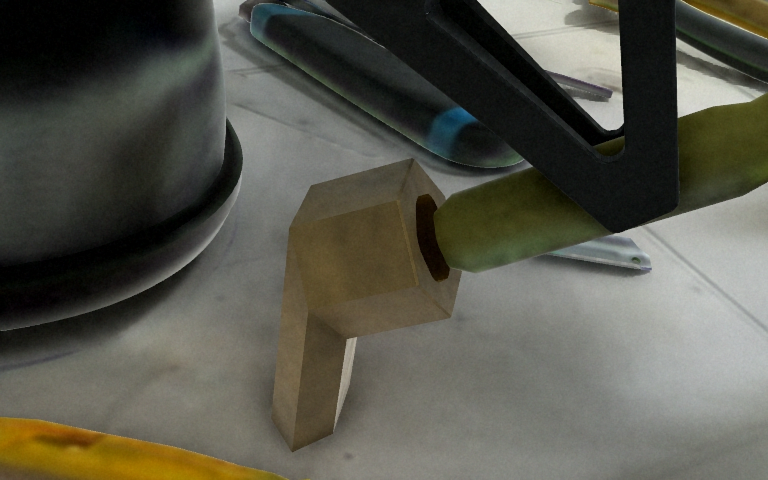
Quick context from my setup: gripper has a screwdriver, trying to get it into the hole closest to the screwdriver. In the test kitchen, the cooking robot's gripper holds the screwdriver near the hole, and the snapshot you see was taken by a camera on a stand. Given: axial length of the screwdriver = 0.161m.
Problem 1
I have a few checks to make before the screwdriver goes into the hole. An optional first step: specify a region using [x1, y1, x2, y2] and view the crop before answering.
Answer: [300, 30, 680, 410]
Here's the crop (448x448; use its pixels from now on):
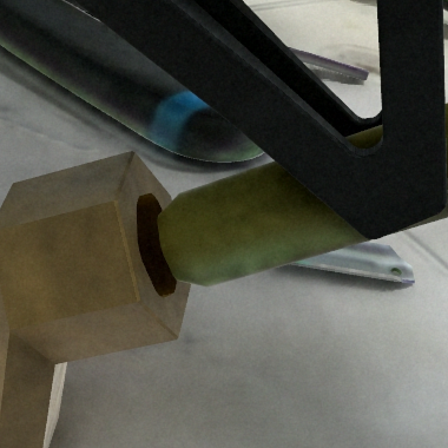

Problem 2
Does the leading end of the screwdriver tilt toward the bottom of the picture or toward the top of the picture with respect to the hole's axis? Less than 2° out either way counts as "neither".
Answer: down

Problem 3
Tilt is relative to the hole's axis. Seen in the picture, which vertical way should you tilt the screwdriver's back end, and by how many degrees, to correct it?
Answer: Down, 4°

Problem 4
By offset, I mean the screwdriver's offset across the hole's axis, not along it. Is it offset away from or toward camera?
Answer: Toward

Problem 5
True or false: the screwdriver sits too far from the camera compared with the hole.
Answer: False

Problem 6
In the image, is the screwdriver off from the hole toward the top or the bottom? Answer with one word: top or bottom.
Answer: bottom

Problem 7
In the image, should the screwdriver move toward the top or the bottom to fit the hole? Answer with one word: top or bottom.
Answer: top

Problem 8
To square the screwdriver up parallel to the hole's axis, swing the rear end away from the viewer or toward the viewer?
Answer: toward

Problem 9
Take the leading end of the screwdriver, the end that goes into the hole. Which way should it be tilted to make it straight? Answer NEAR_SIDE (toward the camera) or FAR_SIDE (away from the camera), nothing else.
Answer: FAR_SIDE
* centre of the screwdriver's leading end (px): (166, 247)
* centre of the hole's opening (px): (156, 244)
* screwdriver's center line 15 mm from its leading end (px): (240, 225)
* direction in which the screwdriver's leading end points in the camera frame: [-0.91, 0.28, 0.32]
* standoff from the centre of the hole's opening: 2.9 mm
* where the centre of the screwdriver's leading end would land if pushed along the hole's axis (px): (152, 251)
